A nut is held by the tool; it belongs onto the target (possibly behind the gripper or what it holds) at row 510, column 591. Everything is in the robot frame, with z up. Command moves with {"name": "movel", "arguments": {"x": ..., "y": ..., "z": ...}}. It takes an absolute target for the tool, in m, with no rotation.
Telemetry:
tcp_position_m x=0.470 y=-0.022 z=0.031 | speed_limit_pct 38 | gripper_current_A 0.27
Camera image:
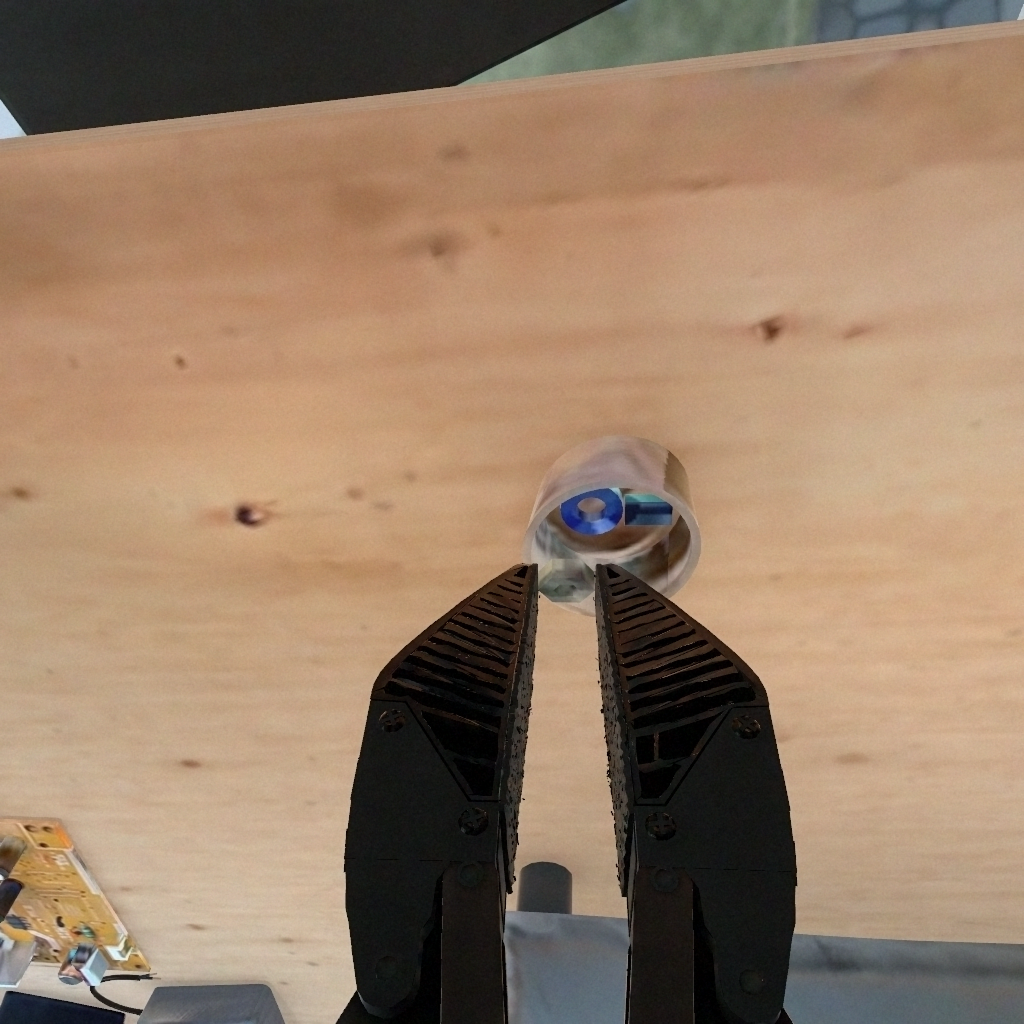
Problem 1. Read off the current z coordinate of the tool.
0.031 m
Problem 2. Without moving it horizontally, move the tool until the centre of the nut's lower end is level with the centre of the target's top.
{"name": "movel", "arguments": {"x": 0.470, "y": -0.022, "z": 0.008}}
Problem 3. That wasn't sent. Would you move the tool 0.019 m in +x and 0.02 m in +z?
{"name": "movel", "arguments": {"x": 0.489, "y": -0.022, "z": 0.051}}
